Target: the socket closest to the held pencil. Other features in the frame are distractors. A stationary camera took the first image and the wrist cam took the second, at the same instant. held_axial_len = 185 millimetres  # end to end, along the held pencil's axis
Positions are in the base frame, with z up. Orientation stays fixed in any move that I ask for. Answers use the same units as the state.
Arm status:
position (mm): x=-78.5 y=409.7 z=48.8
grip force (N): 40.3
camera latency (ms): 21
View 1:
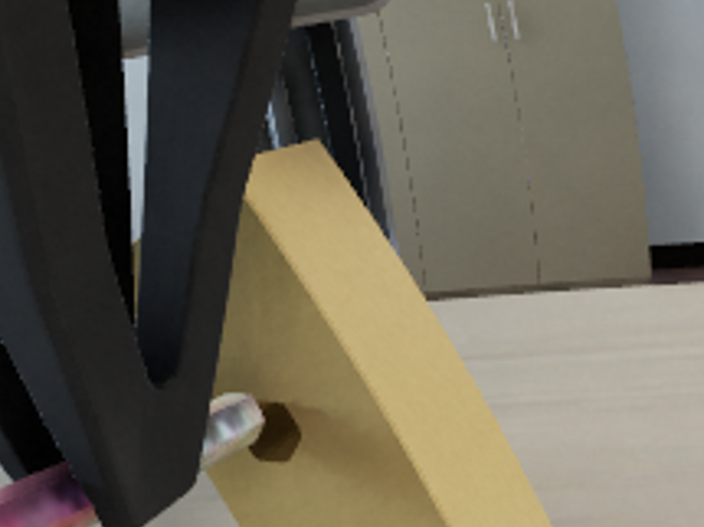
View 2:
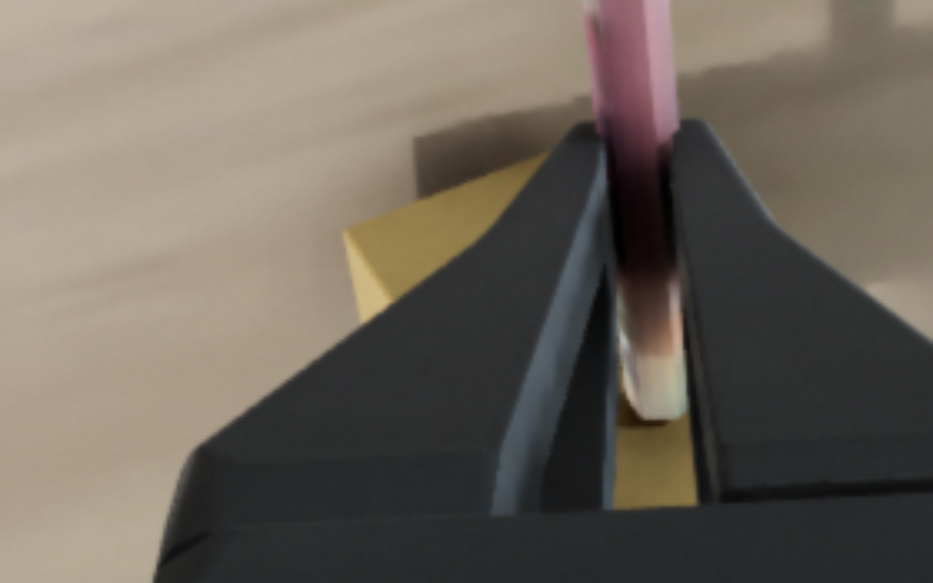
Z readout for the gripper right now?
48.8

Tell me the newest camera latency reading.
21 ms

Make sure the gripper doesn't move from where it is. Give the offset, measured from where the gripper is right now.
x=0.0 y=0.0 z=0.0
